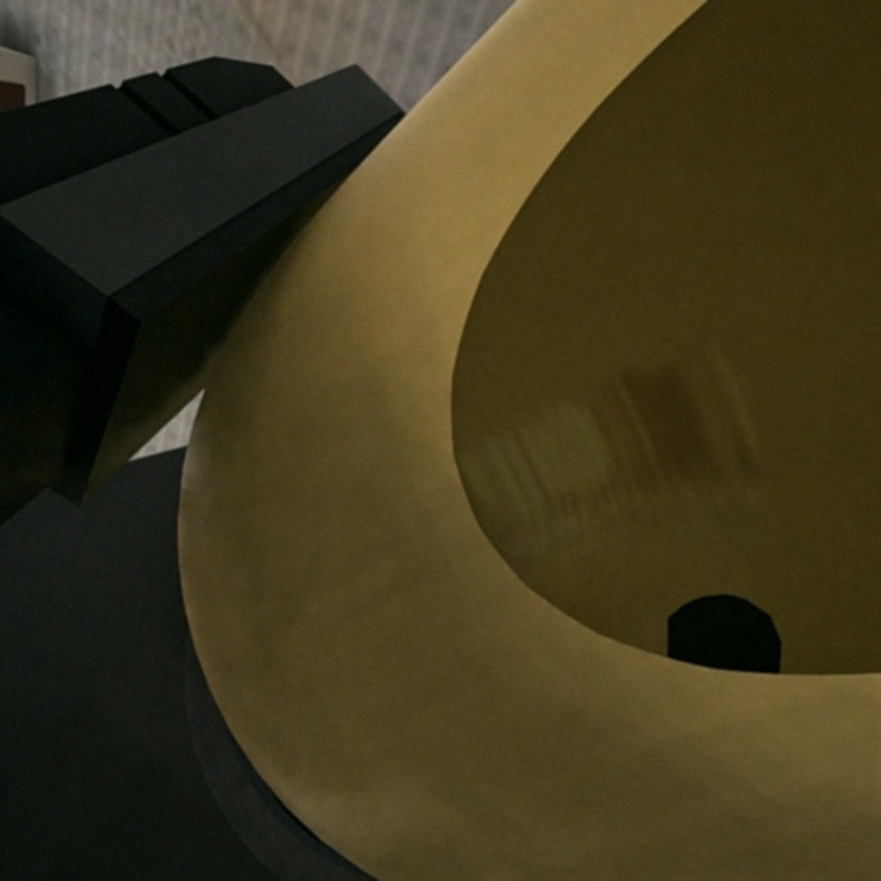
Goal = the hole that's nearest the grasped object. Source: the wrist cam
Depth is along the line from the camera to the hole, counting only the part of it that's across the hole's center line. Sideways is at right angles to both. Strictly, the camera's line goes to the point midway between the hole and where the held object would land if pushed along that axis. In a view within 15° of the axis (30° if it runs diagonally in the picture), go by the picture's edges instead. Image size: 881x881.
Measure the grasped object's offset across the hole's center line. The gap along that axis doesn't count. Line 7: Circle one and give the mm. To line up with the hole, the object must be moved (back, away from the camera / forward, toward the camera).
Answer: Forward, toward the camera, 1.6 mm
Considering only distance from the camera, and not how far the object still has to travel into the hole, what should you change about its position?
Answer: Move it closer to the camera
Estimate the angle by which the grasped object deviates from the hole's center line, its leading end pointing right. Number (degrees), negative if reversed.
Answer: -14
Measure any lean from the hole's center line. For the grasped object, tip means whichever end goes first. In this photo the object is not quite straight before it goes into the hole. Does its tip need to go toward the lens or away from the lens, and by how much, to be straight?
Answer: Toward the lens, 2°
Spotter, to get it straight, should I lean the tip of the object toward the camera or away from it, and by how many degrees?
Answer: Toward the camera, 2°
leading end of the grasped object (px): (422, 574)
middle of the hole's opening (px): (437, 620)
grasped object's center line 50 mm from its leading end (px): (656, 429)
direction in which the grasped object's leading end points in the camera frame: [-0.37, 0.42, 0.83]
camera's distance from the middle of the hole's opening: 9.2 cm
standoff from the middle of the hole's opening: 10.2 mm
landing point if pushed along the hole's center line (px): (413, 597)
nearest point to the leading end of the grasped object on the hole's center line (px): (449, 599)
